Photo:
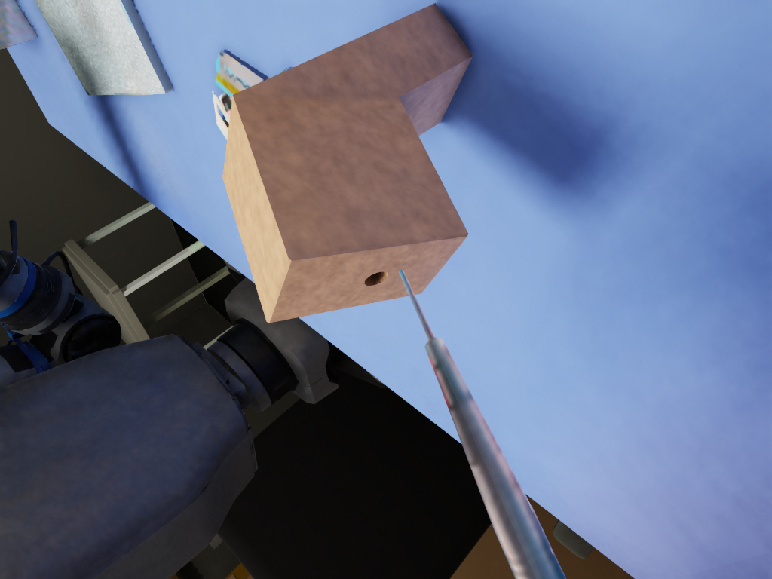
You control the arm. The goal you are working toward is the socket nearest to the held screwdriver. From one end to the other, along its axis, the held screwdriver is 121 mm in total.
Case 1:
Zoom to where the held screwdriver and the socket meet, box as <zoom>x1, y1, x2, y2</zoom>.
<zoom>280, 160, 520, 400</zoom>
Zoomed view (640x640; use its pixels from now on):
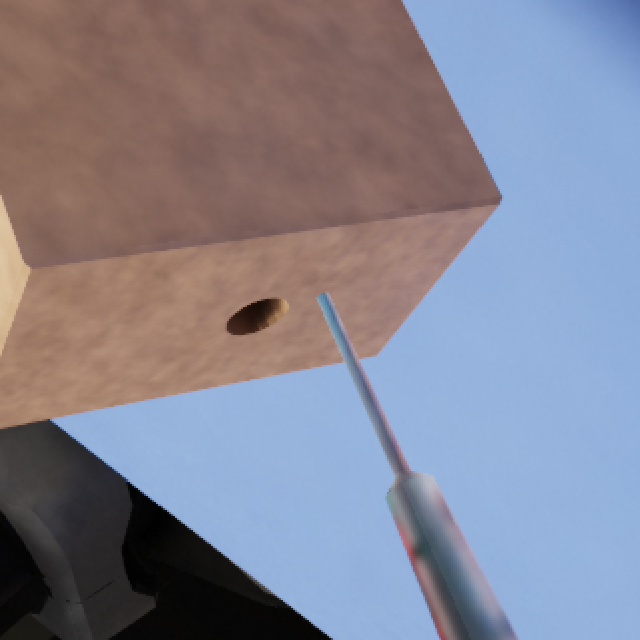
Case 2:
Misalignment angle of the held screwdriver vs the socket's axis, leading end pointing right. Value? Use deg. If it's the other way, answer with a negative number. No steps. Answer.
-1
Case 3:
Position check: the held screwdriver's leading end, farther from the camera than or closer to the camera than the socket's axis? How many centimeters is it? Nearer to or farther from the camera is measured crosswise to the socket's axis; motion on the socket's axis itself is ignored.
1.16 cm closer
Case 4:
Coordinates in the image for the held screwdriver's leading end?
(322, 295)
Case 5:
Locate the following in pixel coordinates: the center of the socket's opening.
(256, 317)
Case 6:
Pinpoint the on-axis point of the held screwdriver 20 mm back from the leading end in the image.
(413, 495)
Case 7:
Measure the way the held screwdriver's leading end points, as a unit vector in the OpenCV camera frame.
[-0.37, -0.85, 0.38]
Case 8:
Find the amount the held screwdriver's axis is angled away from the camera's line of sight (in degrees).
66
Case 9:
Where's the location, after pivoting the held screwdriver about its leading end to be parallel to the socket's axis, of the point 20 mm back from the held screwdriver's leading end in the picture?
(410, 496)
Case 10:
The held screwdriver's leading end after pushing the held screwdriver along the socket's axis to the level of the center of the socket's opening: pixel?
(299, 243)
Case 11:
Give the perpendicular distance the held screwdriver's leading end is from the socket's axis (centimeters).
1.33
